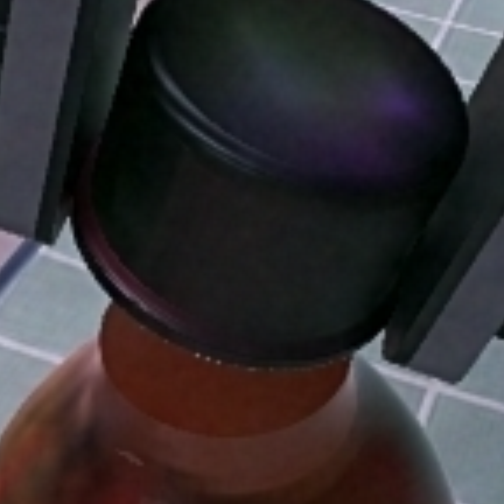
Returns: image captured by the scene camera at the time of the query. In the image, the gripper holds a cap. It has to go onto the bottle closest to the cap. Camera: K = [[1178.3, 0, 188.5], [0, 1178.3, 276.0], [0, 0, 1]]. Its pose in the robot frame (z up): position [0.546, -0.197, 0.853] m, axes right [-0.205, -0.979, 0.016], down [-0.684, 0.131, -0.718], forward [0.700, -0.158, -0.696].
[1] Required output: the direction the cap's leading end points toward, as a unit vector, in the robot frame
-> [0.11, 0.22, -0.97]

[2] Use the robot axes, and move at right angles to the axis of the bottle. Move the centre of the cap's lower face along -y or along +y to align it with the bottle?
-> +y

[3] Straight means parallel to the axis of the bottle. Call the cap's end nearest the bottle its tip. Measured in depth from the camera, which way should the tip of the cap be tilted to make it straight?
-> Toward the camera

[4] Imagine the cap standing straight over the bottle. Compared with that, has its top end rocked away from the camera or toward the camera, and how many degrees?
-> Toward the camera, 3 degrees.

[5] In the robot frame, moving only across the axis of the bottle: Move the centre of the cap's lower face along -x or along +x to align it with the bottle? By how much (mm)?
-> 2 mm -x

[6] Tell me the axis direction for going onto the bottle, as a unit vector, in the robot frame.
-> [0.00, 0.00, -1.00]

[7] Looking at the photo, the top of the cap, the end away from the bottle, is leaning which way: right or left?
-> right

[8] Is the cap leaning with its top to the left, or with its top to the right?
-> Top to the right

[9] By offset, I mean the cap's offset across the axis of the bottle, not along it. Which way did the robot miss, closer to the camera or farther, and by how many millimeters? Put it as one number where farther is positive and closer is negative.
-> +2 mm

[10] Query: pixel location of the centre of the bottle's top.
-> (225, 336)

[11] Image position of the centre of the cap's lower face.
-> (238, 232)

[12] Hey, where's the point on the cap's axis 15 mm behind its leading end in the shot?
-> (287, 118)

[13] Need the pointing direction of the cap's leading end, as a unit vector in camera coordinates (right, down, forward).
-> [-0.26, 0.65, 0.72]

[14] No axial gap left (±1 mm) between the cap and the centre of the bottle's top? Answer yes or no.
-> no

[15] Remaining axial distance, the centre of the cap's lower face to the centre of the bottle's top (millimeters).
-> 12 mm

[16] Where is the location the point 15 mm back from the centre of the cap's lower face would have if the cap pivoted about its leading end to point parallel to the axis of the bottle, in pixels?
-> (245, 106)
